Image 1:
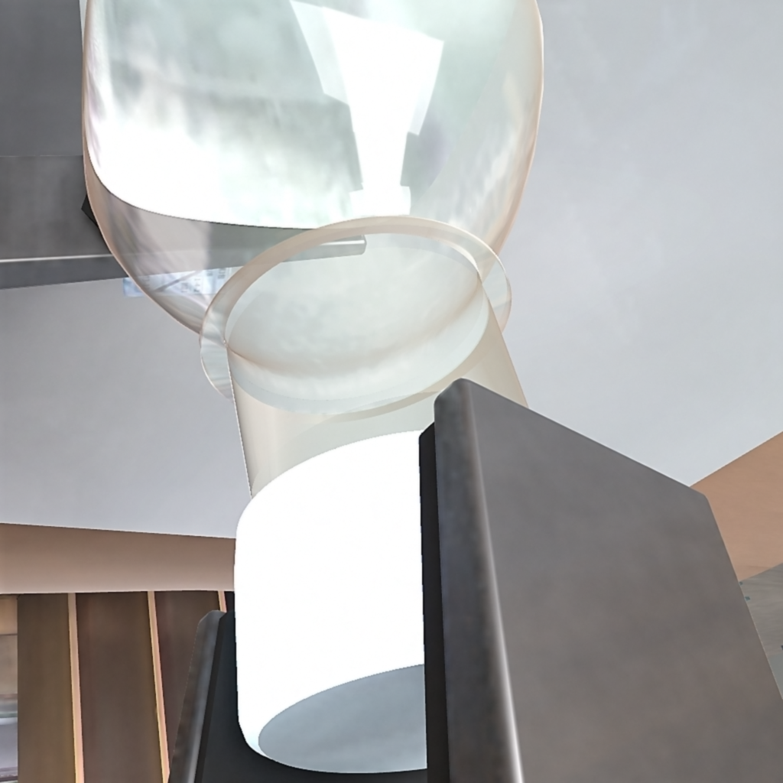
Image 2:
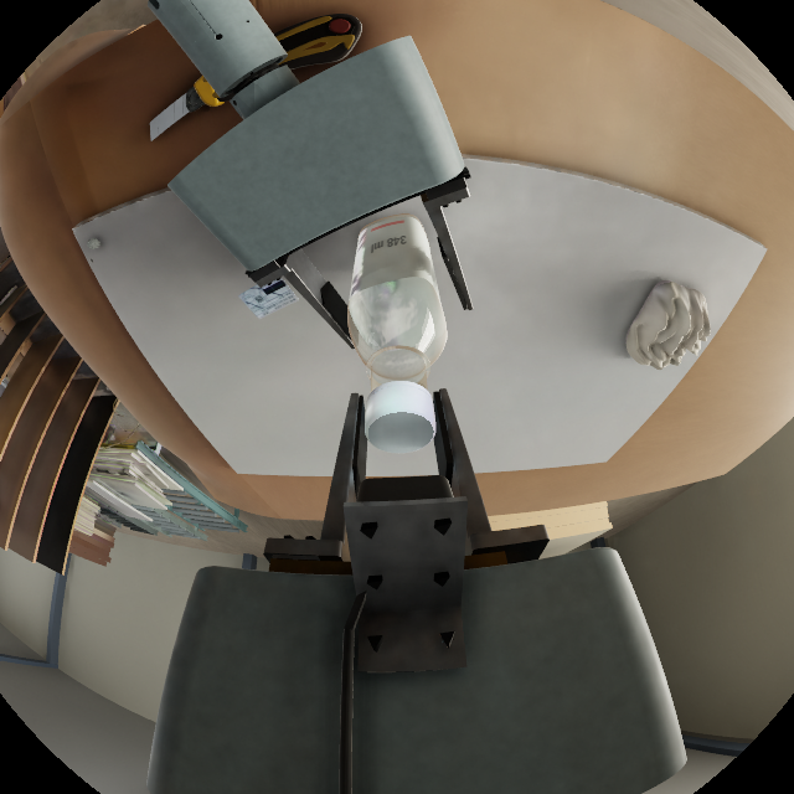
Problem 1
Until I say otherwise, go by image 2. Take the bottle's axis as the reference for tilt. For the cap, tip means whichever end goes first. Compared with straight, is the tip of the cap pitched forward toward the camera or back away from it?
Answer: The tip is pitched back away from the camera.
